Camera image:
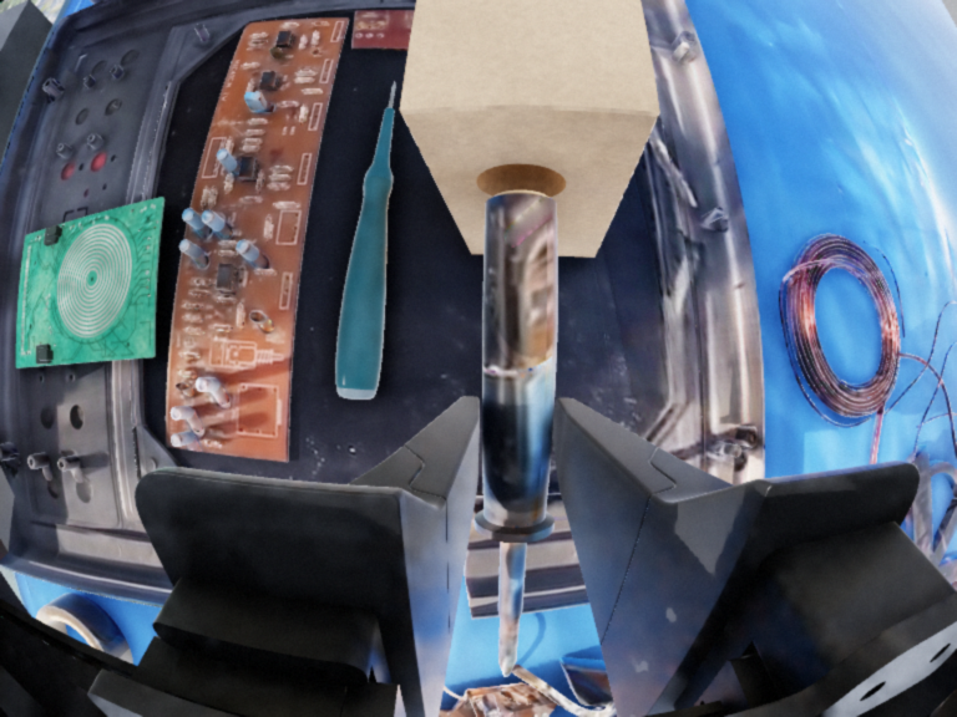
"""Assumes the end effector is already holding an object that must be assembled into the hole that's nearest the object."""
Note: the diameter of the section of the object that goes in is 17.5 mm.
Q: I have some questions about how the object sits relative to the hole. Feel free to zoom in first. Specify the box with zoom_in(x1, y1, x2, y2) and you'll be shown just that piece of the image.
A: zoom_in(320, 120, 680, 480)
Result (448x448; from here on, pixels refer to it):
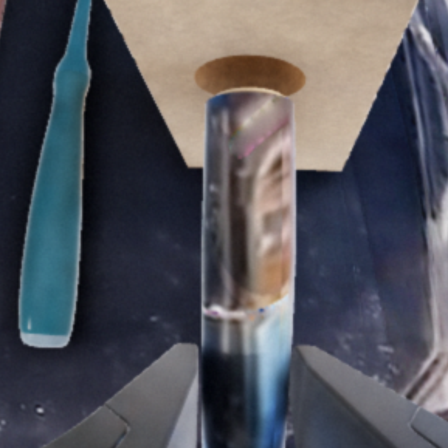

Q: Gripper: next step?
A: Swing the object's rear end 6° toward the camera, pivoting on its leading end. Then guide it straight in.

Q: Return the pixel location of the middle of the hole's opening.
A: (249, 79)

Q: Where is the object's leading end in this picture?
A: (249, 97)

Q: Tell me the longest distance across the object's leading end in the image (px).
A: 88 px

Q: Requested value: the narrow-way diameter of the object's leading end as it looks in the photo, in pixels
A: 26 px

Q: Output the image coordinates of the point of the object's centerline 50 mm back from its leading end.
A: (246, 357)

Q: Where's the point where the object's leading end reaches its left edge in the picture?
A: (205, 97)

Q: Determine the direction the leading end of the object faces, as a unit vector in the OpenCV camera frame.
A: [0.02, -1.00, -0.04]

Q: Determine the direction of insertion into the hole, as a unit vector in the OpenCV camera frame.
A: [0.04, -1.00, 0.05]

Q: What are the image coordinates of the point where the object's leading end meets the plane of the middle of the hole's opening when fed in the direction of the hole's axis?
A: (250, 81)

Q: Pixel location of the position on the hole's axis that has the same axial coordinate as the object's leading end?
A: (249, 96)
